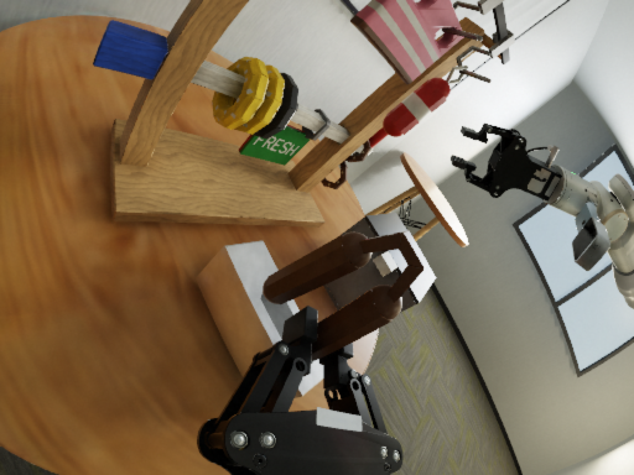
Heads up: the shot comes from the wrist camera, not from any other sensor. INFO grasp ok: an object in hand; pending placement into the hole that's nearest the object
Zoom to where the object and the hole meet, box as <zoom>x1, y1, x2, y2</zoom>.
<zoom>200, 150, 520, 470</zoom>
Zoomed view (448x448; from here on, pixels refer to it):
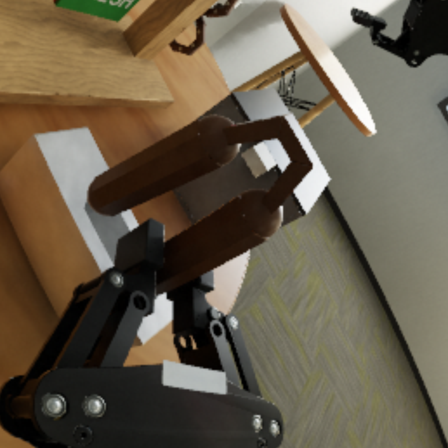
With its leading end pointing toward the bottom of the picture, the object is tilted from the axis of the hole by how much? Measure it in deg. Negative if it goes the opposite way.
-1
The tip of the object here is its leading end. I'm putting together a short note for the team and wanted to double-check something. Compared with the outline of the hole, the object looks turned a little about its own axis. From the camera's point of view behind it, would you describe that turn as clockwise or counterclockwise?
Counterclockwise
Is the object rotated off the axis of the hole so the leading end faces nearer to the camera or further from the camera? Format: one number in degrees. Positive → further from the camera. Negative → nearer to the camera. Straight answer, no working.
-2
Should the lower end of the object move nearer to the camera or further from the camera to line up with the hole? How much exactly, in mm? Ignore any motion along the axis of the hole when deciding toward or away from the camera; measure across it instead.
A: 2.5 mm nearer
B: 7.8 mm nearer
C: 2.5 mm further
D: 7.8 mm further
D
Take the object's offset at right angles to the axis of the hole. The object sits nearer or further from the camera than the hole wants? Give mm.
Nearer, 7.8 mm.
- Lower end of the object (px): [116, 242]
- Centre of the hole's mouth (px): [122, 247]
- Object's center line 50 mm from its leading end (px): [218, 187]
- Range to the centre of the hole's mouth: 16.2 cm
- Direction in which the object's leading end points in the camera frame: [-0.70, 0.51, 0.50]
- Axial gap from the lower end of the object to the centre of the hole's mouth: 6.8 mm
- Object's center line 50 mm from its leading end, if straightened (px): [214, 186]
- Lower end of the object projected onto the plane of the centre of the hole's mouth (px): [106, 247]
